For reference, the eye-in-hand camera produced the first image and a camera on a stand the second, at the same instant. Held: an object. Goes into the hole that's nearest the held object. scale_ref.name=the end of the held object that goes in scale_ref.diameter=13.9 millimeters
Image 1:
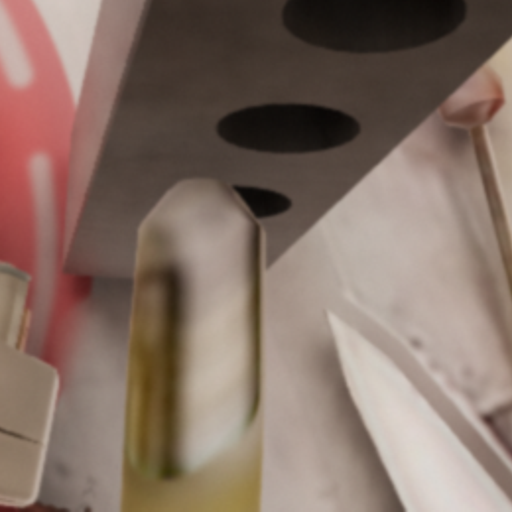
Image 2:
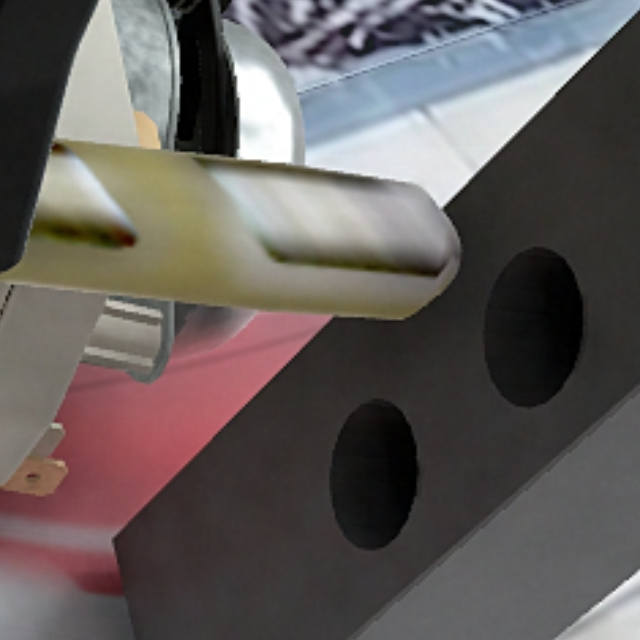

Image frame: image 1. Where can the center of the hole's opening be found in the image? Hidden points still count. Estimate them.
(287, 129)
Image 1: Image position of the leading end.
(203, 185)
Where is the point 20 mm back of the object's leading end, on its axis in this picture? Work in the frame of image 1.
(196, 368)
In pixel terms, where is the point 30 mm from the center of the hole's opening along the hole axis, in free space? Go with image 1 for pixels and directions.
(286, 401)
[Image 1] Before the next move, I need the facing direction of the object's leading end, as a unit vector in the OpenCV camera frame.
[0.03, -0.95, 0.30]
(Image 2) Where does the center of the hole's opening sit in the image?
(532, 327)
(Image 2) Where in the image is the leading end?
(444, 255)
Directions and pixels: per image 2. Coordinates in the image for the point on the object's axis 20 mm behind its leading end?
(274, 237)
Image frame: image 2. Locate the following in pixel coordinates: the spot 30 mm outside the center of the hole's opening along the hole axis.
(280, 300)
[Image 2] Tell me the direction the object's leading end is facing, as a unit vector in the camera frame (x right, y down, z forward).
[0.84, 0.07, 0.54]
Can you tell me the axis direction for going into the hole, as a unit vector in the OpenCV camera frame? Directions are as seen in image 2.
[0.83, 0.08, 0.56]
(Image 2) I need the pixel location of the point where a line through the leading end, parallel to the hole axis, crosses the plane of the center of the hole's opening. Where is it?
(497, 262)
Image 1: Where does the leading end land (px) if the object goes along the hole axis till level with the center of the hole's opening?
(205, 128)
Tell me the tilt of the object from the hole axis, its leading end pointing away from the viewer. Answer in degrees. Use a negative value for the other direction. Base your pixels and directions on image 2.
-1
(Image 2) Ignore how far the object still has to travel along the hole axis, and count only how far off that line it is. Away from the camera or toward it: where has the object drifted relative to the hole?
Away from it
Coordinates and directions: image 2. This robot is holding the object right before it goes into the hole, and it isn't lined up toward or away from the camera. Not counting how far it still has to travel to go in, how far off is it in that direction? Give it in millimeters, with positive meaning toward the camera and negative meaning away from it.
-6.9 mm
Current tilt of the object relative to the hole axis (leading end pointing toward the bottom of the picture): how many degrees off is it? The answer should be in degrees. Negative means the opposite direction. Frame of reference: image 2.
-1
